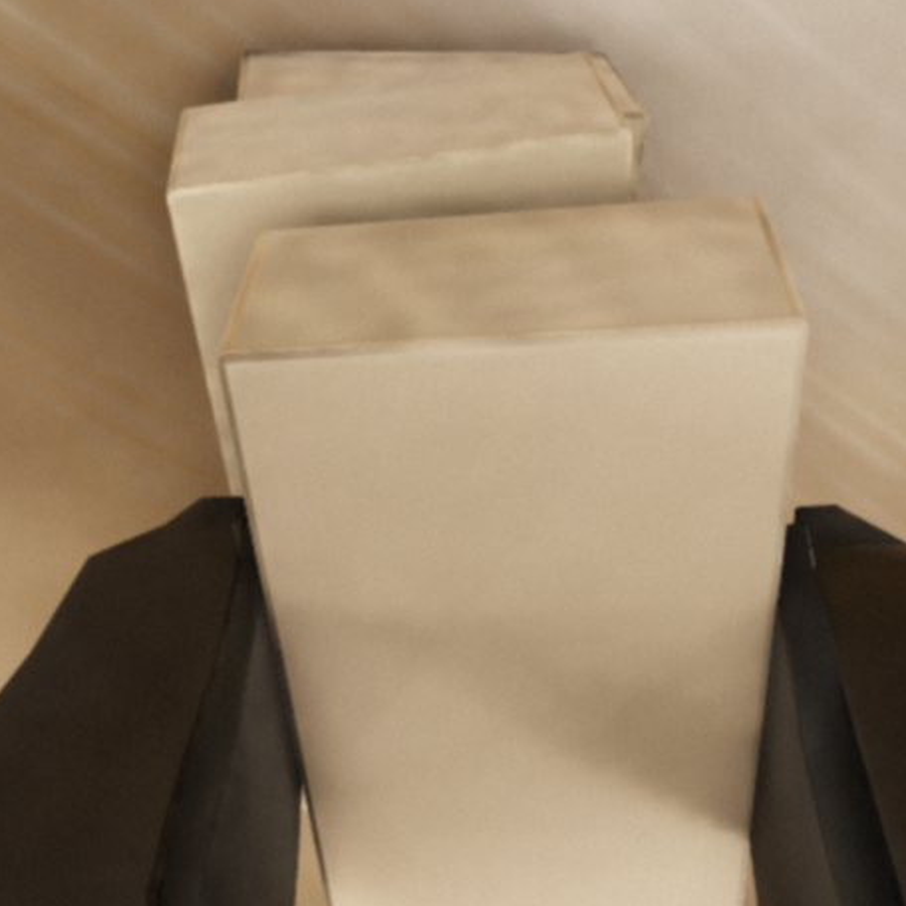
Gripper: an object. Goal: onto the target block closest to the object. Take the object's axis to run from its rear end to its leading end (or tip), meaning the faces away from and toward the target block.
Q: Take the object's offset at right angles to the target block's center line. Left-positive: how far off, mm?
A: -5.4 mm
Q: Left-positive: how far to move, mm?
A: 5.4 mm
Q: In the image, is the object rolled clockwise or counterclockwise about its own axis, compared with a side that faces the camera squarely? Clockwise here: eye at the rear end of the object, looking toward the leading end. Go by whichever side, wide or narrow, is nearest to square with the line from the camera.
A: counterclockwise
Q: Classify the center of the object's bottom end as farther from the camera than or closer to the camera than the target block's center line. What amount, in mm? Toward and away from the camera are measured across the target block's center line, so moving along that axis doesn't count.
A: farther, 2.2 mm
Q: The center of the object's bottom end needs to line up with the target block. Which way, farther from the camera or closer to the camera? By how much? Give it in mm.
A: closer, 2.2 mm
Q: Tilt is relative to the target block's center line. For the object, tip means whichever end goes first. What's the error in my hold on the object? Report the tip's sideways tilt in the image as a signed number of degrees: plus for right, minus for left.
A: 8°
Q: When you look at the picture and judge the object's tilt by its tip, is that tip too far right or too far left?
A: The tip is too far right.
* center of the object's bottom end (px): (519, 594)
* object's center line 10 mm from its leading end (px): (519, 692)
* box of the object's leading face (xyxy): [255, 190, 764, 859]
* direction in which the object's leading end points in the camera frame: [0.12, -0.61, 0.78]
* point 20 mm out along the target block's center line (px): (464, 733)
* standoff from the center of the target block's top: 5.5 mm
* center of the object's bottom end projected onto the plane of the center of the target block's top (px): (508, 547)
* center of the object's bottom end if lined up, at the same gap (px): (441, 585)
